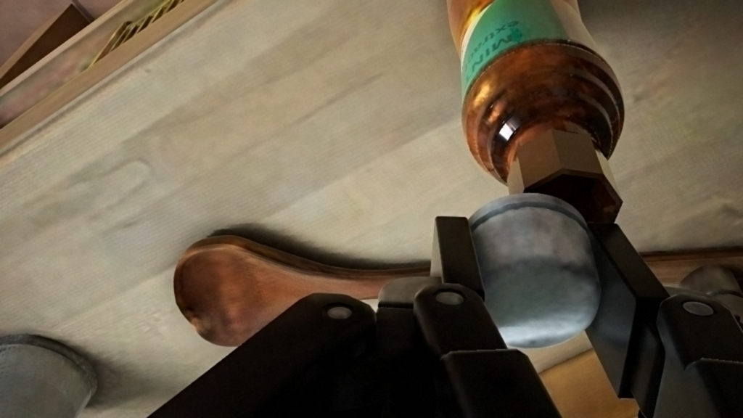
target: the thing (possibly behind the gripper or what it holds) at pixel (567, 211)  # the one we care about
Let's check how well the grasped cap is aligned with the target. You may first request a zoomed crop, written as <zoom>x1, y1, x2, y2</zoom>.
<zoom>390, 30, 700, 340</zoom>
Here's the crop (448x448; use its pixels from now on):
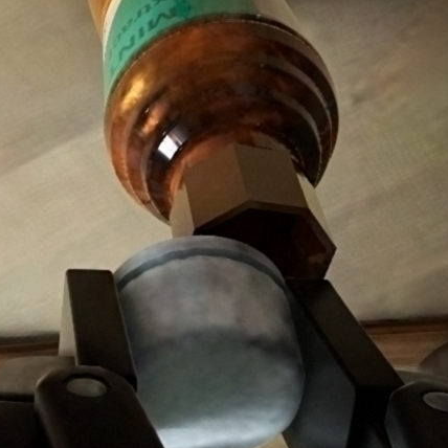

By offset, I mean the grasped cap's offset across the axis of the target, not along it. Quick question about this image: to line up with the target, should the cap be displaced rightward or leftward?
It should be displaced rightward.

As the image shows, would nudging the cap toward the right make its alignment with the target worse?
No

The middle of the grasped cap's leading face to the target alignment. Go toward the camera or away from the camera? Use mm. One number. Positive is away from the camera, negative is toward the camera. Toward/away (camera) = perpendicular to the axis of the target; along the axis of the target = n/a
-2.3

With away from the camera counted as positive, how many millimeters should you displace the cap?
-2.3 mm

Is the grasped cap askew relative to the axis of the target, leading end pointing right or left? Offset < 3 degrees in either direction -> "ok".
ok

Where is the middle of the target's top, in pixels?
[257, 262]

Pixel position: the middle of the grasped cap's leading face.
[191, 308]

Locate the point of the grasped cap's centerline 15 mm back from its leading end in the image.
[204, 376]

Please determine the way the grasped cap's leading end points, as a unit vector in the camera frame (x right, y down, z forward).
[0.04, -0.62, 0.78]

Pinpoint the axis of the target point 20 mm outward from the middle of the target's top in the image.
[280, 347]

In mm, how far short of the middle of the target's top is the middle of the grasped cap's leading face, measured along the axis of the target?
5.0 mm

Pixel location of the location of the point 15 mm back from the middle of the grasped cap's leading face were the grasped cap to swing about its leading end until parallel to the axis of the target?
[203, 374]

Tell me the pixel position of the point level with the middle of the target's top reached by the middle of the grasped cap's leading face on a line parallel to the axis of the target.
[188, 288]

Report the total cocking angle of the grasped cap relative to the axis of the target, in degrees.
1.0
